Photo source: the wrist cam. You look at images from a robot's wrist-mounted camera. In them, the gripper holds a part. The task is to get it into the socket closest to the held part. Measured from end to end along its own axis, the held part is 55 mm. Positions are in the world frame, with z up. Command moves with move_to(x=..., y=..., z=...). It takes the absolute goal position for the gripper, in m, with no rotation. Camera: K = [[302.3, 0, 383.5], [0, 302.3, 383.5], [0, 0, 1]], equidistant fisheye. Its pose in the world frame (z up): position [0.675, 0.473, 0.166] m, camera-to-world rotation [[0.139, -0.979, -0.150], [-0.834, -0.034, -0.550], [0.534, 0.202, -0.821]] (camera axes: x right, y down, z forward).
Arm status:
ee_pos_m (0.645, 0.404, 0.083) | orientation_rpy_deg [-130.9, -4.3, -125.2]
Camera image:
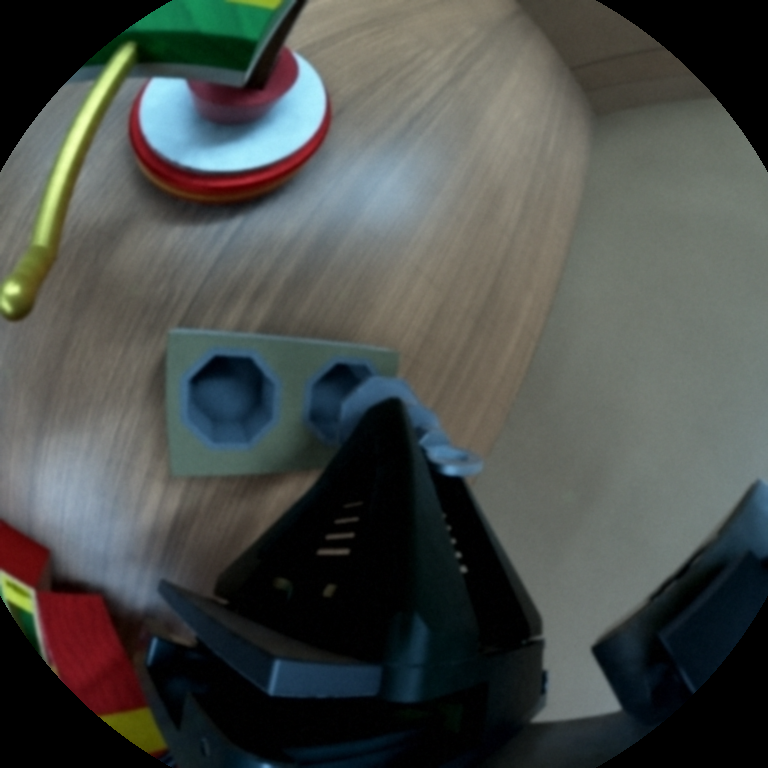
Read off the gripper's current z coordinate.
0.083 m
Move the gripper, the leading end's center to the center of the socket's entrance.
move_to(x=0.646, y=0.406, z=0.056)
